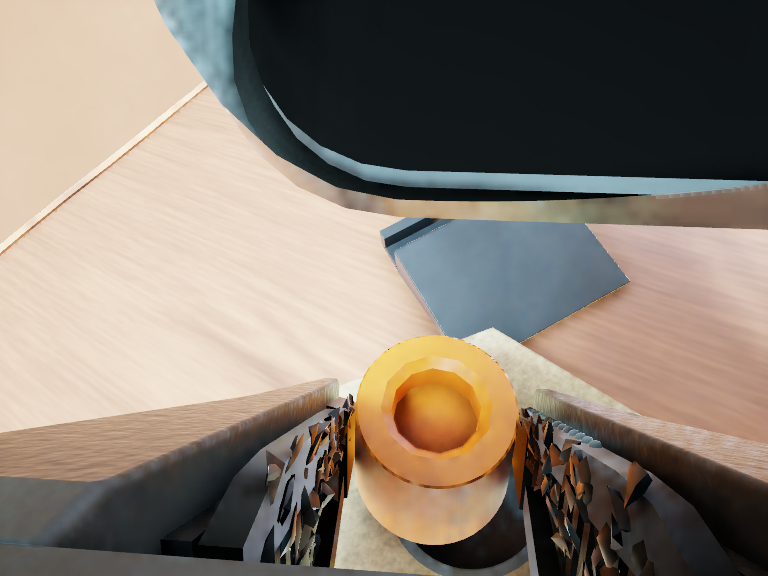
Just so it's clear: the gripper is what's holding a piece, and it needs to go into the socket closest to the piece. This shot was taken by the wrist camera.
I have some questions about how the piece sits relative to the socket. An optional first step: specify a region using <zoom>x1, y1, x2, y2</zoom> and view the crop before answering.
<zoom>270, 226, 620, 576</zoom>
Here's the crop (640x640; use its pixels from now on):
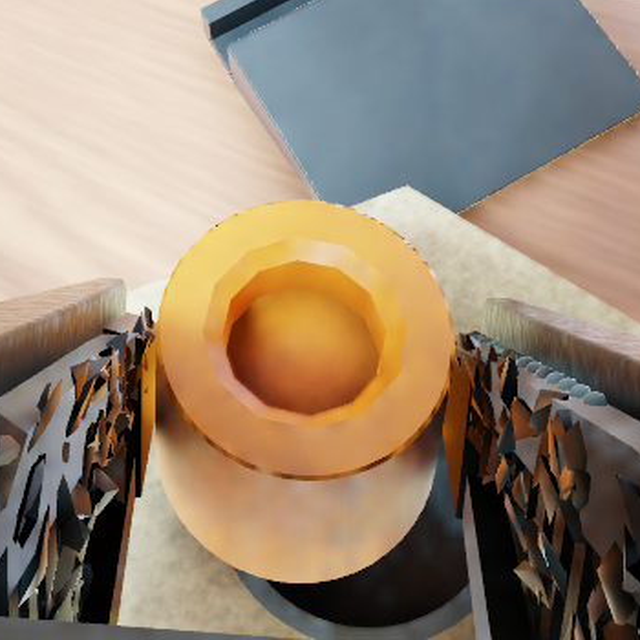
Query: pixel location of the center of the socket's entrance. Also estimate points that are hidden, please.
(362, 479)
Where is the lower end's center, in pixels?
(294, 431)
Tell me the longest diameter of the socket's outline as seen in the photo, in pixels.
276
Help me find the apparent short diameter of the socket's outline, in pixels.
270
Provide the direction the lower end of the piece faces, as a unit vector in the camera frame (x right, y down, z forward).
[0.04, 0.57, 0.82]
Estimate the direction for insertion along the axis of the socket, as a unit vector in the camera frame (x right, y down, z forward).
[0.22, 0.61, 0.76]
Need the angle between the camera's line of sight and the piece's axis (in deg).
18
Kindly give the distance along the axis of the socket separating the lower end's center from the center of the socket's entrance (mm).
13.2
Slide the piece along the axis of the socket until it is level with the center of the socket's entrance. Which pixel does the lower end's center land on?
(312, 473)
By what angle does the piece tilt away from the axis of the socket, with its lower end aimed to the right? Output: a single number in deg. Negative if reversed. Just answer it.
-9
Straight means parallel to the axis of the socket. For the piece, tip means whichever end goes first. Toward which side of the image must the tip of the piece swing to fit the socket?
Right
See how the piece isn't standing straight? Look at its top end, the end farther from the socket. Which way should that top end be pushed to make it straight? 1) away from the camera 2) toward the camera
1
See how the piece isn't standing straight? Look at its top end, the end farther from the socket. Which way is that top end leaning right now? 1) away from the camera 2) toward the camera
2
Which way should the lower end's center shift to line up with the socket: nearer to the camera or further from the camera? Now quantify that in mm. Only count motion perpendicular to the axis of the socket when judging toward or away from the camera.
2.7 mm nearer
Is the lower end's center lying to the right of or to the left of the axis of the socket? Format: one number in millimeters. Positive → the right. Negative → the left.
-5.2
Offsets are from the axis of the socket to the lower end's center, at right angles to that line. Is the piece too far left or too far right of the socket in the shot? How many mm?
Left, 5.2 mm
